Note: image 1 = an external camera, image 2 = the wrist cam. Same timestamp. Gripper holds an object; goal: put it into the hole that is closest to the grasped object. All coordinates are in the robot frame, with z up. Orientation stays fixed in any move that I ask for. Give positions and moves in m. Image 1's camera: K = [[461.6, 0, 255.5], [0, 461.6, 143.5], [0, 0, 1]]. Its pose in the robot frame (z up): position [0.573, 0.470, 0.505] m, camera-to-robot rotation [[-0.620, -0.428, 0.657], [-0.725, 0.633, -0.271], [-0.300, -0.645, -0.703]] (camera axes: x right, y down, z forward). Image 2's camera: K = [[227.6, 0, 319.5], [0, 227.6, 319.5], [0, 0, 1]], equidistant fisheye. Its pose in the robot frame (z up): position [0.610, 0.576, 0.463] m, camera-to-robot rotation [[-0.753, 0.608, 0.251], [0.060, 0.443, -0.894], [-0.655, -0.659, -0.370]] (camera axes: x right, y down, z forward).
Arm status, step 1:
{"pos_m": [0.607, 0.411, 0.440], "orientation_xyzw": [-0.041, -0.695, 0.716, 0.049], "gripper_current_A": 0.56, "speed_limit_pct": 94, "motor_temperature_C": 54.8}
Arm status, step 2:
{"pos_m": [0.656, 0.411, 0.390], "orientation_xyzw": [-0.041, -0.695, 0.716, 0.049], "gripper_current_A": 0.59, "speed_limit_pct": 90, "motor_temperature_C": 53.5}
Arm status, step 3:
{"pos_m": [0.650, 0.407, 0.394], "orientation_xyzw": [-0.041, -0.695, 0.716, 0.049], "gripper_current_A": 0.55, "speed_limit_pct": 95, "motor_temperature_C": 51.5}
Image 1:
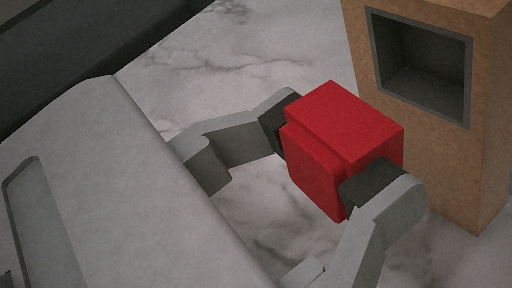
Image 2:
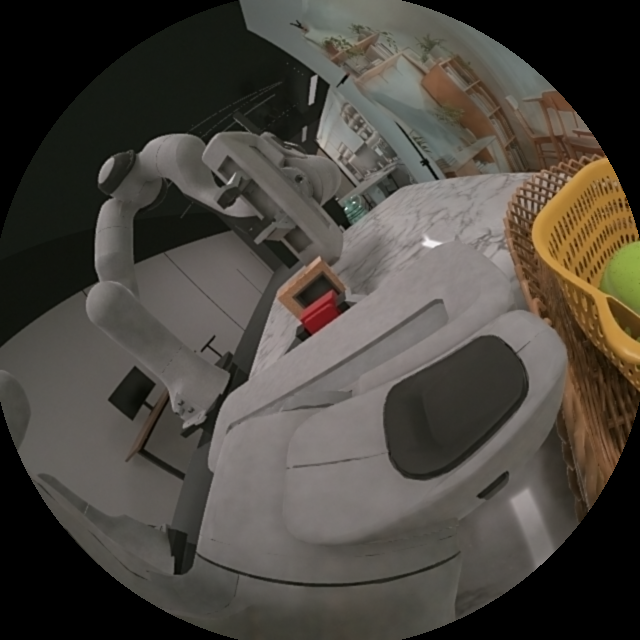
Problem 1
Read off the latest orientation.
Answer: [-0.041, -0.695, 0.716, 0.049]
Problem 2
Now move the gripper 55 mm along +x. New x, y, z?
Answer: [0.705, 0.407, 0.394]
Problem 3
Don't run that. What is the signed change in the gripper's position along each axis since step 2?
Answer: [-0.006, -0.004, 0.004]
